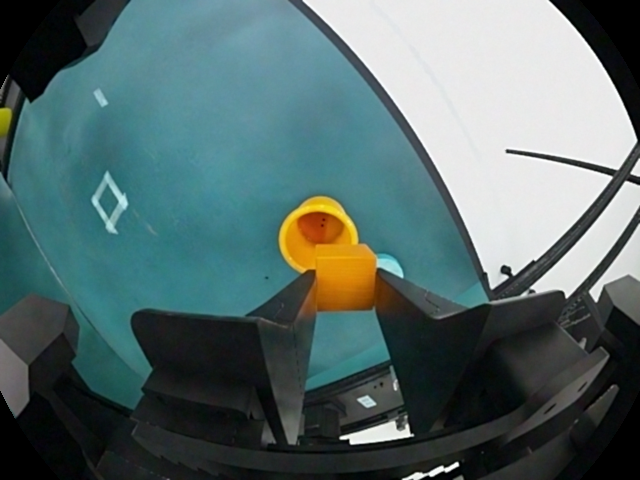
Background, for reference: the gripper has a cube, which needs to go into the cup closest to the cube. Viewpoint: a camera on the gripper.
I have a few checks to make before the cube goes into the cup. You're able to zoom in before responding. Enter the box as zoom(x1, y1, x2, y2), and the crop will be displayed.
zoom(260, 150, 440, 330)
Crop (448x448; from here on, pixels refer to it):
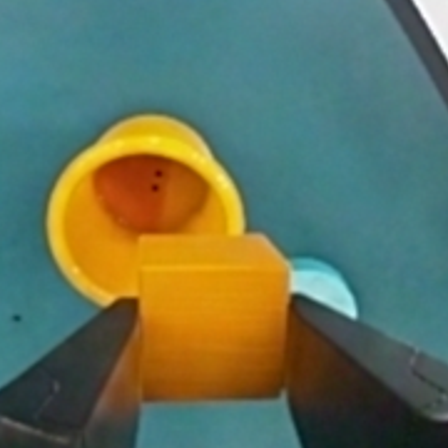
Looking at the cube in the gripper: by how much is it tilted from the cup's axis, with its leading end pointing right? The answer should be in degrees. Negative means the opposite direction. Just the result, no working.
-3
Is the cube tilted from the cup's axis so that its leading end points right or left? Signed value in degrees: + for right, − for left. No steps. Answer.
-3
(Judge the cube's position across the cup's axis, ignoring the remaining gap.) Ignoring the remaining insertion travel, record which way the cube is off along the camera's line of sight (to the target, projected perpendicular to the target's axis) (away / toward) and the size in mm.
Toward, 11.4 mm
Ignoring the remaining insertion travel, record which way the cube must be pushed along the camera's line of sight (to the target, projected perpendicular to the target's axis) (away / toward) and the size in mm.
Away, 11.4 mm
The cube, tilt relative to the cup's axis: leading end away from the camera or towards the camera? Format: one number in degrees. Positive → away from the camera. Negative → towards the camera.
11
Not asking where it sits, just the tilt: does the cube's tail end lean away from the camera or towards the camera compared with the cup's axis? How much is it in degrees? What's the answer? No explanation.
11 deg towards
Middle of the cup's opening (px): (144,232)
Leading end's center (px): (200,293)
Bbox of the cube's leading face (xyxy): [139, 234, 263, 349]
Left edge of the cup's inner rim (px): (61,230)
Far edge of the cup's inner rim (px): (143,305)
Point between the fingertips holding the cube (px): (201,322)
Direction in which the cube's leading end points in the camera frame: [-0.01, -0.19, 0.98]
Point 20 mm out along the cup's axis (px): (141,260)
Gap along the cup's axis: 58.8 mm
